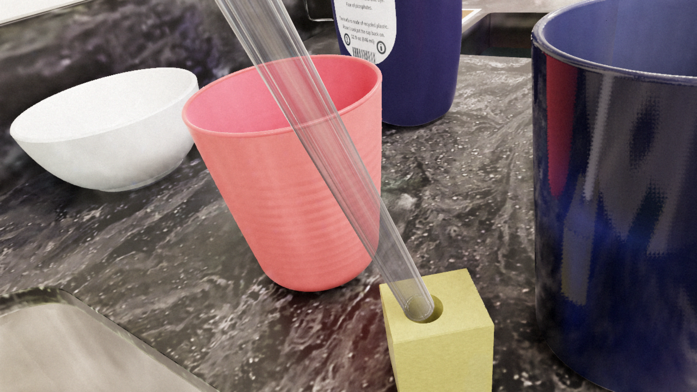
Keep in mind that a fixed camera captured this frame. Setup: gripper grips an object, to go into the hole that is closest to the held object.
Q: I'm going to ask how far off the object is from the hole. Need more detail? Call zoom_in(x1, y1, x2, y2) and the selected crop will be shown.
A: zoom_in(320, 180, 500, 360)
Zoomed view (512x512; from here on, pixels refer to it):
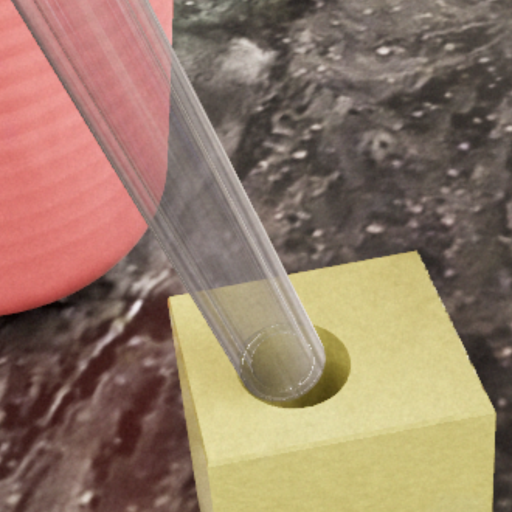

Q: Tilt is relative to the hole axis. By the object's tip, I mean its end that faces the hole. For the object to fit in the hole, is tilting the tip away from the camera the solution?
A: No

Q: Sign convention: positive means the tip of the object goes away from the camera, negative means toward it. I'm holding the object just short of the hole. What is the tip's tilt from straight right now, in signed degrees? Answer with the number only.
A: 12.2

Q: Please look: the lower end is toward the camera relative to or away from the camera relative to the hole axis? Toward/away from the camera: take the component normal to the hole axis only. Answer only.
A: toward

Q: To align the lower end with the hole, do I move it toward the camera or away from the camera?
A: away

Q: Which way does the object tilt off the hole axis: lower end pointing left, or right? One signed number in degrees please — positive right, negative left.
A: +13.0

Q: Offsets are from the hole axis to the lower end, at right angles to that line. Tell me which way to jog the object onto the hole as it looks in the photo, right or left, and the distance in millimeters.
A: Right, 1.1 millimeters

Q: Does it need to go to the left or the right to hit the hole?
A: right

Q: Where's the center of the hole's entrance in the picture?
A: [292, 363]

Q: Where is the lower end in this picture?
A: [282, 362]

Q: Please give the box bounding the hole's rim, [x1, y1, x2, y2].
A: [235, 322, 350, 408]

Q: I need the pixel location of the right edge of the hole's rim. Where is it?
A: [350, 360]

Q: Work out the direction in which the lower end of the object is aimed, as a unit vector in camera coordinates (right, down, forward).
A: [0.37, 0.65, 0.66]

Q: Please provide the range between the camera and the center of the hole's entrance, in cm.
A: 14.8 cm

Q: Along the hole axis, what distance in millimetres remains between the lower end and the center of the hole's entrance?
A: 1.5 mm

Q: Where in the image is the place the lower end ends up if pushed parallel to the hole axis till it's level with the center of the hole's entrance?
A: [282, 371]
